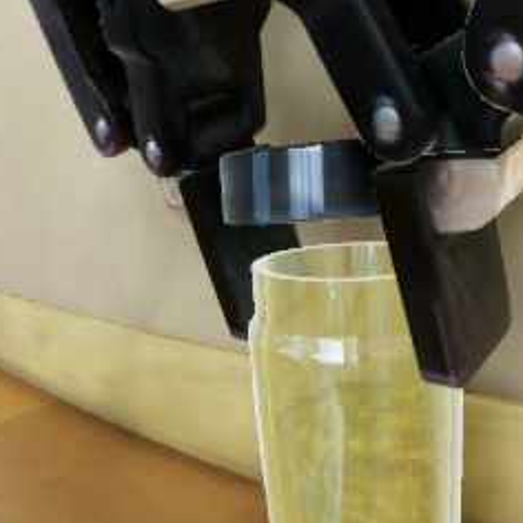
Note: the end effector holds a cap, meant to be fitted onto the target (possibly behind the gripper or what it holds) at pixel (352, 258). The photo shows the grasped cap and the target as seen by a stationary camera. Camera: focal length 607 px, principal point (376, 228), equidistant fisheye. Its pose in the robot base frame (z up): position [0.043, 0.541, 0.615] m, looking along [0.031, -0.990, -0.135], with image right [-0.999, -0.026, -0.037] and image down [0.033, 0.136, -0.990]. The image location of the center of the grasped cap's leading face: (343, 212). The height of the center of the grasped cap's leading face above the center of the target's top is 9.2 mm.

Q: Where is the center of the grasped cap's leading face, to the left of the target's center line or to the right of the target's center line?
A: left
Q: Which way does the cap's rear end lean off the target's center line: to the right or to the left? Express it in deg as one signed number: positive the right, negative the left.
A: -2
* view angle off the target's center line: 79°
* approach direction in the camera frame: [0.04, 0.99, 0.14]
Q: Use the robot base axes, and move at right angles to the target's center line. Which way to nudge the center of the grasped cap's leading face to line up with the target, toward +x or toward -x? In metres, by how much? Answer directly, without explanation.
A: 0.0012 m -x
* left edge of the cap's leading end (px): (226, 221)
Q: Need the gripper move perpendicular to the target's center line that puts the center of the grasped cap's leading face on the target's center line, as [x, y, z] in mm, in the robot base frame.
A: [-1.2, -1.8, 0.0]
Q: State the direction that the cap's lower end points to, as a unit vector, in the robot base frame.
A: [-0.04, 0.05, -1.00]
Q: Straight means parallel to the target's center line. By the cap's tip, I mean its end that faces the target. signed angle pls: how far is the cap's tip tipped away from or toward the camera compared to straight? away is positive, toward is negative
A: -3°
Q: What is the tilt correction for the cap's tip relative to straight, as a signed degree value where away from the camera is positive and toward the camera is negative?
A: +3°
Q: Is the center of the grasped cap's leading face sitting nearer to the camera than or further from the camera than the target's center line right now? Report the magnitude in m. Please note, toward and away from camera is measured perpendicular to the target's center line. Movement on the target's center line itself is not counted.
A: Can't tell exactly from this view: probably between 0.0060 m nearer and 0.0040 m further. I'd look again from closer, or from another side.
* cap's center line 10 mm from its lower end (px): (339, 158)
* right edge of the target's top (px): (453, 254)
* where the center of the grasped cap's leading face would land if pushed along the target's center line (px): (345, 260)
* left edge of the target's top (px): (252, 263)
